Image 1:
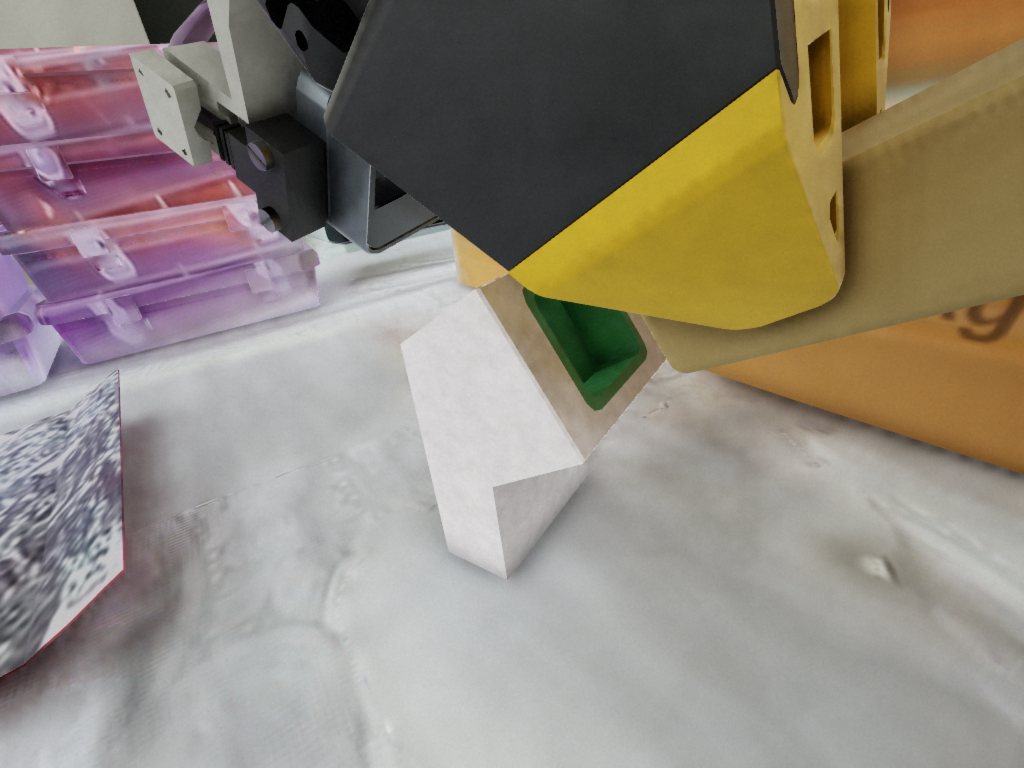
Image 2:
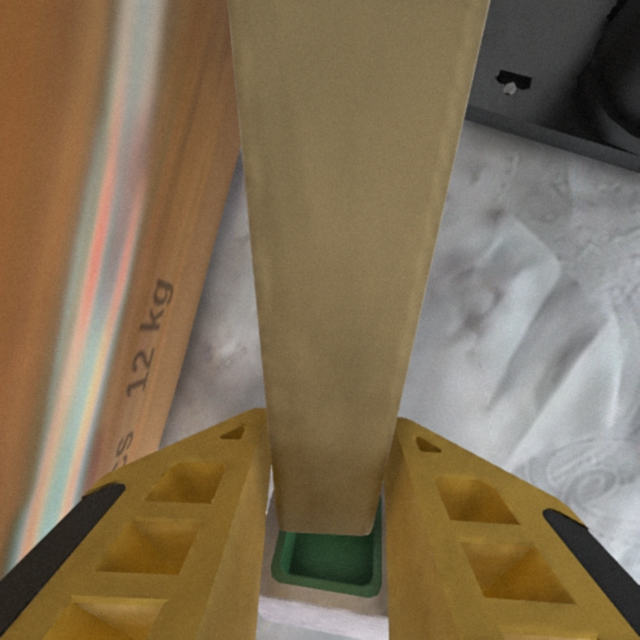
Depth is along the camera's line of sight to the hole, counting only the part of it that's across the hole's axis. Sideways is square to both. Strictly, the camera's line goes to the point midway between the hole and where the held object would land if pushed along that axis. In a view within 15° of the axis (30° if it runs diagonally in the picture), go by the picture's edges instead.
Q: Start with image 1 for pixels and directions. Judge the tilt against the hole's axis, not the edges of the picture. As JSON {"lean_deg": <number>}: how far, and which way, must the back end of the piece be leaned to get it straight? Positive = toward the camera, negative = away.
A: {"lean_deg": -6}

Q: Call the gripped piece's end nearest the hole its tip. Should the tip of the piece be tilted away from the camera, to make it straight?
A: No

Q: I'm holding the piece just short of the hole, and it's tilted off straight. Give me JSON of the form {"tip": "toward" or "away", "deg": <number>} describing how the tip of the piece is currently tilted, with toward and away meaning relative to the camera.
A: {"tip": "away", "deg": 6}

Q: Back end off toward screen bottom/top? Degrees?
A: Toward screen bottom, 5°

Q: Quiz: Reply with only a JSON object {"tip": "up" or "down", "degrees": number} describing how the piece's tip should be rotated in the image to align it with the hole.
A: {"tip": "down", "degrees": 5}

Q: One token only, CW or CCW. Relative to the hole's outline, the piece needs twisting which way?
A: CW

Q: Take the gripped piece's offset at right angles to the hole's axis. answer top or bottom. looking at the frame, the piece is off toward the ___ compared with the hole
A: bottom
